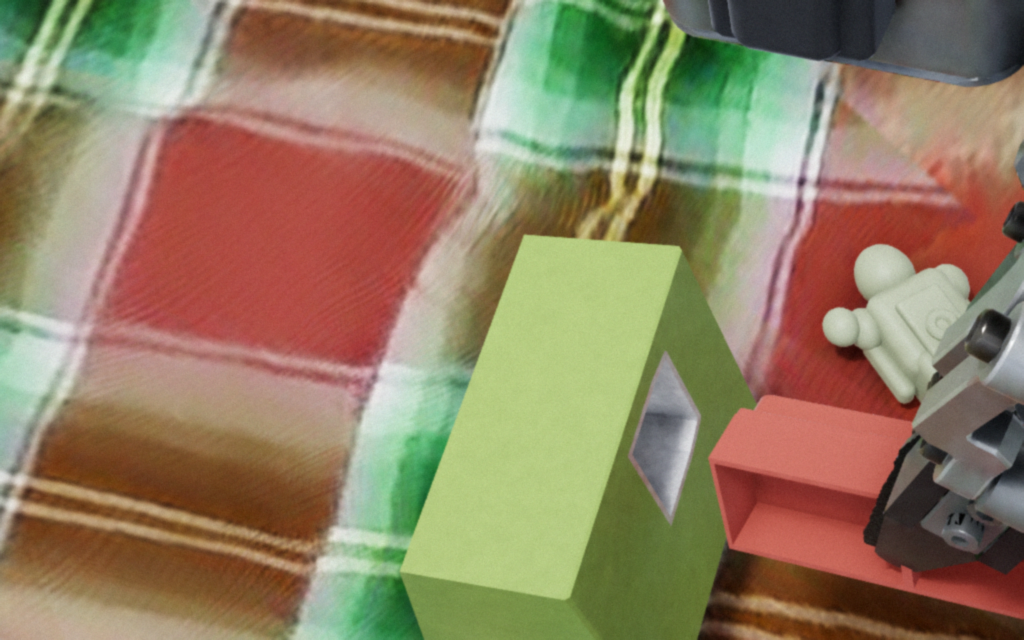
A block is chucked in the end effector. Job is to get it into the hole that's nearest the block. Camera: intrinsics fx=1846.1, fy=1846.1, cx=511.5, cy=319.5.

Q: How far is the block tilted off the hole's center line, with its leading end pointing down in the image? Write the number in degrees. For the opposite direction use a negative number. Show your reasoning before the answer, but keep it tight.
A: Leading end at (740, 467)
20 mm back along its center line: (847, 490)
If it were straight, that would be at (850, 481)
The difference has a component of 9.0 px down in the image
At about 5.85 px/mm, that's 9.0 / 5.85 = 1.5 mm
Its rear end leans asin(1.5 / 20) = 4° that way, so its leading end points up in the image
Answer: -4
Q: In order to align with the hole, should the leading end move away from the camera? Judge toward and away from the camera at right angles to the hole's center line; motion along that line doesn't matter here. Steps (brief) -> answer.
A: Leading end at (740, 467), hole at (667, 437)
Gap along the axis ≈ 15.3 mm
Pushed straight in, it lands at (660, 456)
Its miss has a component of 4.4 px toward the camera
Scale that way ≈ 2.06 px/mm
Offset = 4.4 / 2.06 = 2.1 mm
Answer: yes
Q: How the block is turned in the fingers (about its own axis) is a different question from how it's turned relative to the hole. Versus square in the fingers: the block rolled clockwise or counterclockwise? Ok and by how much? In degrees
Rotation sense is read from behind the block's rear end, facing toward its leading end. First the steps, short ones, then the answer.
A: Across its leading end, its midline runs from (719, 504) to (761, 431)
Square in the fingers, that would run from (721, 510) to (760, 425)
So it's rolled about 11° clockwise
Answer: 11 degrees clockwise
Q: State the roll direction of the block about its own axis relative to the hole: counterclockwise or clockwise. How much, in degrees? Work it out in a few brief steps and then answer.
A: Across its leading end, its midline runs from (719, 504) to (761, 431)
Matched to the hole, that would run from (722, 513) to (758, 422)
So it's rolled about 17° clockwise
Answer: 17 degrees clockwise
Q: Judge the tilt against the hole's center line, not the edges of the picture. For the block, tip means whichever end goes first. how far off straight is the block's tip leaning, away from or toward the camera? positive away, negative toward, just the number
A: +4°
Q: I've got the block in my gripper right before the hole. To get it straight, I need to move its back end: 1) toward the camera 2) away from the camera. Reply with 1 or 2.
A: 2
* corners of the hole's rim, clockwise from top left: (663, 355), (699, 421), (670, 516), (632, 454)
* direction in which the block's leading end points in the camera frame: [-0.85, -0.16, 0.51]
